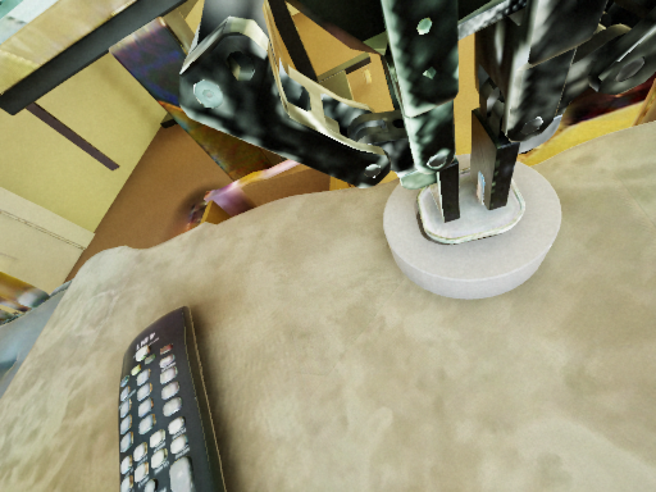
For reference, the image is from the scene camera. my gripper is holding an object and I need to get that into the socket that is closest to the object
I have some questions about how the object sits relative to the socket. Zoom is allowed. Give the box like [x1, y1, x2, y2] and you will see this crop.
[370, 70, 590, 290]
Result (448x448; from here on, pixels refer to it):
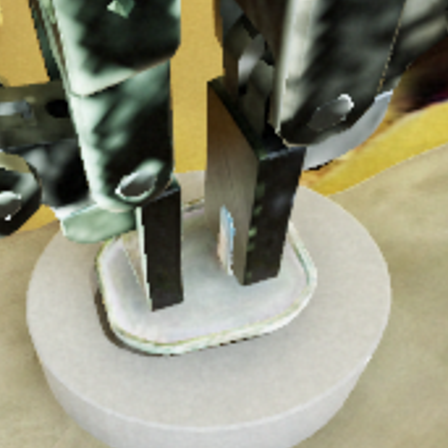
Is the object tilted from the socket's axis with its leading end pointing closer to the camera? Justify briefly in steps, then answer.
If it were straight, the object would be seen about 38° from end-on
It's seen about 33° from end-on
Its tail end leans 38 - 33 = 5° closer to the camera, so its leading end points farther from the camera
Answer: no
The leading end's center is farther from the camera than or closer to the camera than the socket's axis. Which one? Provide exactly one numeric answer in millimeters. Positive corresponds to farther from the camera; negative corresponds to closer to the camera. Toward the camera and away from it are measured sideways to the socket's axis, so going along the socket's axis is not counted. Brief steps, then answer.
Leading end at (195, 275), socket at (185, 282)
Gap along the axis ≈ 8.9 mm
Pushed straight in, it lands at (193, 299)
Its miss has a component of 16.5 px closer to the camera
Scale that way ≈ 3.36 px/mm
Offset = 16.5 / 3.36 = 4.9 mm
Answer: -4.9
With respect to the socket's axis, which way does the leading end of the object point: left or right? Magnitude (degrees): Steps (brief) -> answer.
Leading end at (195, 275)
10 mm back along its center line: (195, 249)
If it were straight, that would be at (197, 245)
The difference has a component of 1.4 px left
At about 5.38 px/mm, that's 1.4 / 5.38 = 0.3 mm
Its tail end leans asin(0.3 / 10) = 2° that way, so its leading end points right
Answer: right, 2°
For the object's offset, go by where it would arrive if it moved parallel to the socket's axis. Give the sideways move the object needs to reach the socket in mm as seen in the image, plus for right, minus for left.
-2.0 mm
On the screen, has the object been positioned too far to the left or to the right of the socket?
It has been positioned too far to the right.
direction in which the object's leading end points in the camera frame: [0.41, 0.42, 0.81]
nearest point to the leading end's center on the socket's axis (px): (186, 258)
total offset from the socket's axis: 5.3 mm
